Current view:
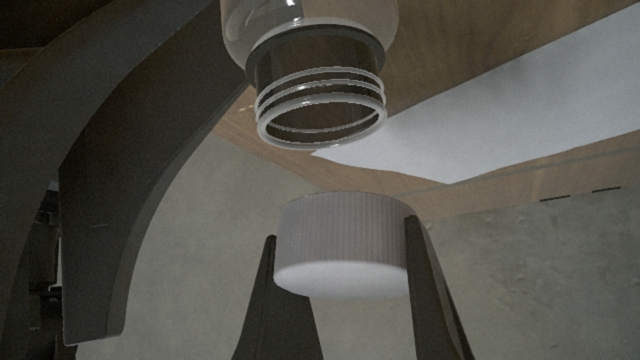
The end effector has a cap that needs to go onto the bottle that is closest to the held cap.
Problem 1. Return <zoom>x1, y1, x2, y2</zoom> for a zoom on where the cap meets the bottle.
<zoom>220, 10, 530, 320</zoom>
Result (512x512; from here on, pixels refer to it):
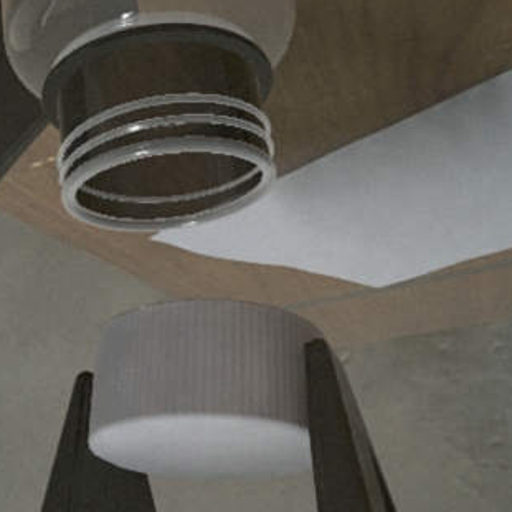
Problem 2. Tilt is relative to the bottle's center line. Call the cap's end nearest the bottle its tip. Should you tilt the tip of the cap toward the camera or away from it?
toward
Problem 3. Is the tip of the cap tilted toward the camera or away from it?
away
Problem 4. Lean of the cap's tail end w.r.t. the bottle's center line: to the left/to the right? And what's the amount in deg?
Left, 8 degrees
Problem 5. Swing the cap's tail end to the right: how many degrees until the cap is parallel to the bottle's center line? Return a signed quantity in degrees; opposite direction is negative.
8
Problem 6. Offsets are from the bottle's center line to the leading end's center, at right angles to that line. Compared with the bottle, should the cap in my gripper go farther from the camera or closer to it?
It should go closer to the camera.
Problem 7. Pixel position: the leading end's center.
[204, 343]
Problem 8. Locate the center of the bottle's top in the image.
[169, 196]
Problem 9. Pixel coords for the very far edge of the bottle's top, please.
[175, 232]
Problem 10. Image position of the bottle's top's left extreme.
[62, 210]
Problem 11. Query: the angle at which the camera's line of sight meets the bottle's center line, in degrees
68 degrees
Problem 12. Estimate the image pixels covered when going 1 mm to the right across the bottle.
6.6
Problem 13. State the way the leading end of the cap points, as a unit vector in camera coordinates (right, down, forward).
[0.04, -0.89, 0.45]
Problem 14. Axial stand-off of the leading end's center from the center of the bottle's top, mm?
21 mm
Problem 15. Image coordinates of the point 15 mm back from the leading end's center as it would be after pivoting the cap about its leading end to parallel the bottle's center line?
[216, 436]
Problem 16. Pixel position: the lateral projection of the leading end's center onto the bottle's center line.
[185, 327]
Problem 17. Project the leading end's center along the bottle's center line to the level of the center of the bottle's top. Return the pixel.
[190, 225]
